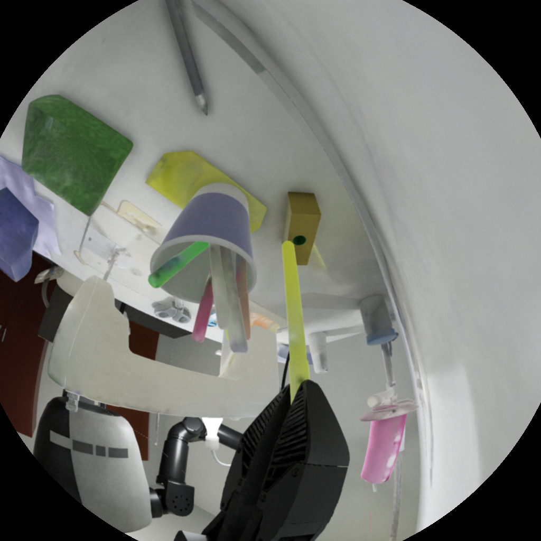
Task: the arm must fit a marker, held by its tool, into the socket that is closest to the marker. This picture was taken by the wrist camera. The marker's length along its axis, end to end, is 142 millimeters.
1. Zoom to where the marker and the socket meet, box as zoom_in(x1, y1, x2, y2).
zoom_in(230, 190, 330, 290)
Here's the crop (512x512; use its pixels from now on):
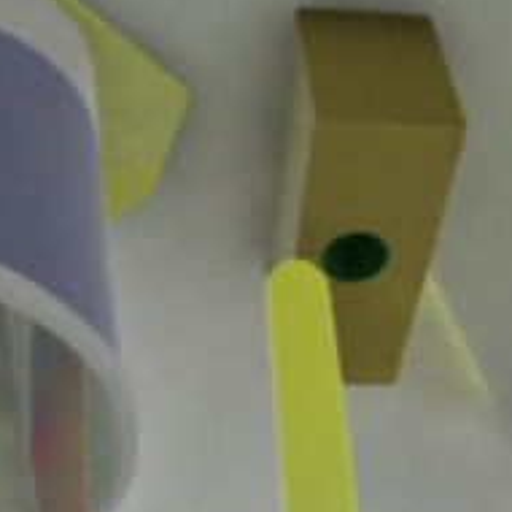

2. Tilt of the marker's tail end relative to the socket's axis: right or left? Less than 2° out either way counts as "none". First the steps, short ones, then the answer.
Leading end at (294, 274)
30 mm back along its center line: (308, 412)
If it were straight, that would be at (309, 413)
The difference has a component of 0.8 px left
At about 6.38 px/mm, that's 0.8 / 6.38 = 0.1 mm
Its tail end leans asin(0.1 / 30) = 0° that way
Answer: none

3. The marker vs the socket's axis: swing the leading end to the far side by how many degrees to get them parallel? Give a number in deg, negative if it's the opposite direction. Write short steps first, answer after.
Leading end at (294, 274)
30 mm back along its center line: (308, 412)
If it were straight, that would be at (309, 413)
The difference has a component of 1.2 px to the near side
At about 3.79 px/mm, that's 1.2 / 3.79 = 0.3 mm
Its tail end leans asin(0.3 / 30) = 1° that way, so its leading end points to the far side
Answer: -1

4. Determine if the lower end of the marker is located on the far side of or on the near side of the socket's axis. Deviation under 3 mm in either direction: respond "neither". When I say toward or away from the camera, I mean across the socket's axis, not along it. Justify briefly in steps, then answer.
Leading end at (294, 274), socket at (355, 257)
Gap along the axis ≈ 21.2 mm
Pushed straight in, it lands at (285, 192)
Its miss has a component of 74.2 px to the near side
Scale that way ≈ 3.7 px/mm
Offset = 74.2 / 3.7 = 20.1 mm
Answer: near side

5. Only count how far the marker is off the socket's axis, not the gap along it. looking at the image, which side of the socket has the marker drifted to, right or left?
left

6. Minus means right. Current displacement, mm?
11.7 mm
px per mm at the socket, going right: 5.0
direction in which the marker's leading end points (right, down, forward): [-0.02, -0.80, 0.60]
